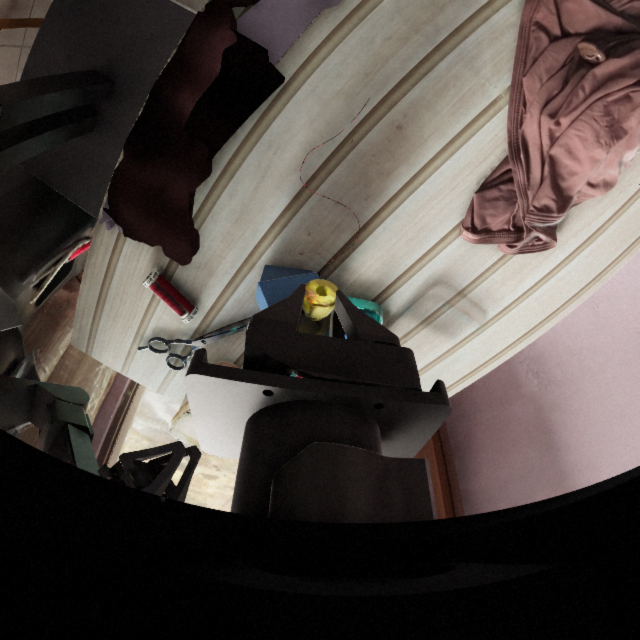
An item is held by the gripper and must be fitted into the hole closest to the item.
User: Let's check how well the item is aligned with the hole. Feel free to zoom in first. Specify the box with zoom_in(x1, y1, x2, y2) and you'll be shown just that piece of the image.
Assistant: zoom_in(270, 280, 370, 380)
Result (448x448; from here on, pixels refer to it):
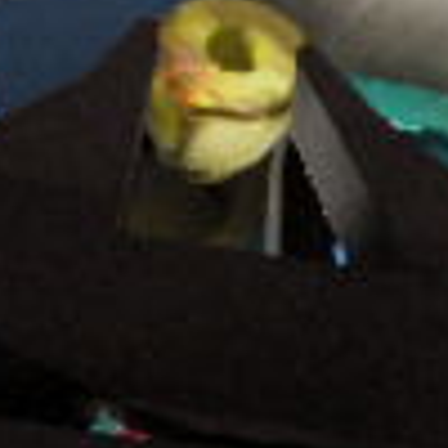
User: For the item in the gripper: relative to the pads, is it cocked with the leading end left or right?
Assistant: left
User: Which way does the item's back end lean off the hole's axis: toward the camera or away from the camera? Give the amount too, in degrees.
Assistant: 0°
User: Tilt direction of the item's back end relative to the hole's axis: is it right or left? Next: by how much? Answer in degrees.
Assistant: left, 2°
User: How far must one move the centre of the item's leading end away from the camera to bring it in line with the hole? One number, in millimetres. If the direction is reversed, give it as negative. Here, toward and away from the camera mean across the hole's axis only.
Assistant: -3.7
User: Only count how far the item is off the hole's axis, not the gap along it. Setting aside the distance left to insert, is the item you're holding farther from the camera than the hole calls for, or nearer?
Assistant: Farther
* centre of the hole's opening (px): [157, 170]
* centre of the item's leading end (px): [198, 148]
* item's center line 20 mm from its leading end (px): [231, 62]
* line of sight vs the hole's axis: 37°
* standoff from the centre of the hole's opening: 3.9 mm
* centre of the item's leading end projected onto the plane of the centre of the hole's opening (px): [191, 163]
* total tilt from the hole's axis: 2°
